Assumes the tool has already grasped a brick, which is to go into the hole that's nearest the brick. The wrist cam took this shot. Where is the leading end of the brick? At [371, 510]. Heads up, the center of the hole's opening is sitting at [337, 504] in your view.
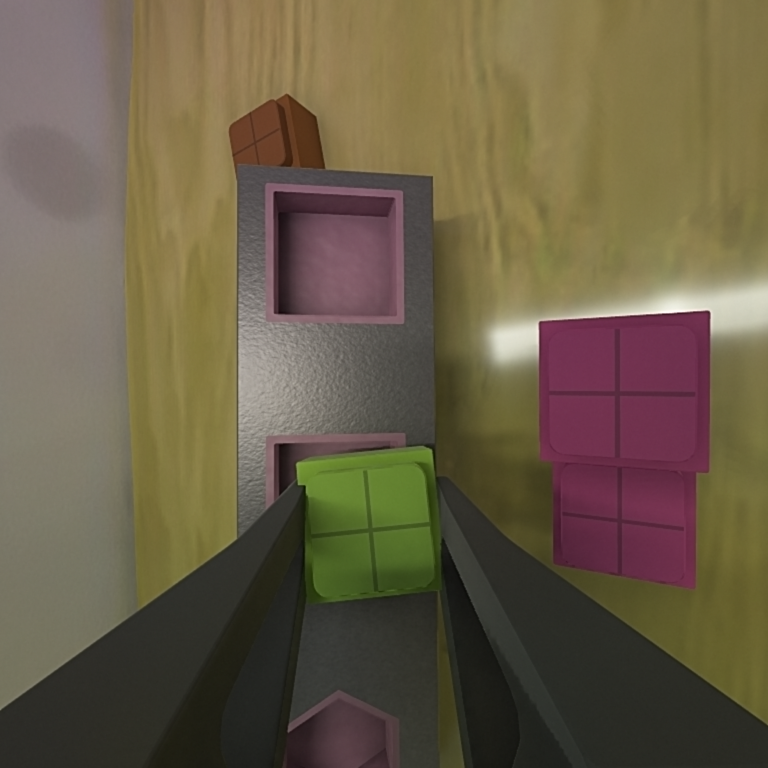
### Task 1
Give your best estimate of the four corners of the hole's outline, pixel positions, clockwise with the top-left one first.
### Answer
[273, 443], [398, 440], [399, 563], [273, 571]
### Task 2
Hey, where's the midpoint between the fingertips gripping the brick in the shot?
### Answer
[373, 496]
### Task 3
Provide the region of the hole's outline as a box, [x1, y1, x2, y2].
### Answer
[273, 440, 399, 571]
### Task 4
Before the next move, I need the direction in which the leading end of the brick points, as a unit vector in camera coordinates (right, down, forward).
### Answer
[-0.02, 0.10, 1.00]
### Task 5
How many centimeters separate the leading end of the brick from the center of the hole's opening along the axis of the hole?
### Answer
Hard to tell when looking along the axis: about 0.00 to 1.10 cm. A look from the side would settle it.
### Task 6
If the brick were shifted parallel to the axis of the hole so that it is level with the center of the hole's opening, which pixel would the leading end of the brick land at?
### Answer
[369, 504]
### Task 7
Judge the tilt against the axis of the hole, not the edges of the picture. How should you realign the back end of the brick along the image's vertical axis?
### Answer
Tilt it down
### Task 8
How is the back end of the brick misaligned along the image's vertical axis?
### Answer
Tilted up
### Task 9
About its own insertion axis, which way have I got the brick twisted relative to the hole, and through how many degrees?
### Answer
Counterclockwise, through 5 degrees.
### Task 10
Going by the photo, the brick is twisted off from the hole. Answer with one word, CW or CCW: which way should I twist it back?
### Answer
CW
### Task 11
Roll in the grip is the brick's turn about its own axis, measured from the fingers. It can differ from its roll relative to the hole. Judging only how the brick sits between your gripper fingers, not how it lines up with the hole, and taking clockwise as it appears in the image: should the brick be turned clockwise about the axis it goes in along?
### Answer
Yes
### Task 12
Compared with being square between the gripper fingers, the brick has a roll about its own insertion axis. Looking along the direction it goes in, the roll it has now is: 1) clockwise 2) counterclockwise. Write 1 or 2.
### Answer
2
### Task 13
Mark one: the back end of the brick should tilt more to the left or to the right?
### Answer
right
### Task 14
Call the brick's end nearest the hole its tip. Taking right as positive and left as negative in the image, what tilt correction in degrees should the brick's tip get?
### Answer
-7°
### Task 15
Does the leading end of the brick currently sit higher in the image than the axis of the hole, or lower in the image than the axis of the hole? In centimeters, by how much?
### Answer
Lower, 0.05 cm
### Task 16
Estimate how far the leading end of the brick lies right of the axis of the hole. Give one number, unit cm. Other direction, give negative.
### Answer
0.91
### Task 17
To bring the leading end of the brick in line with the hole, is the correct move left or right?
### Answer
Left
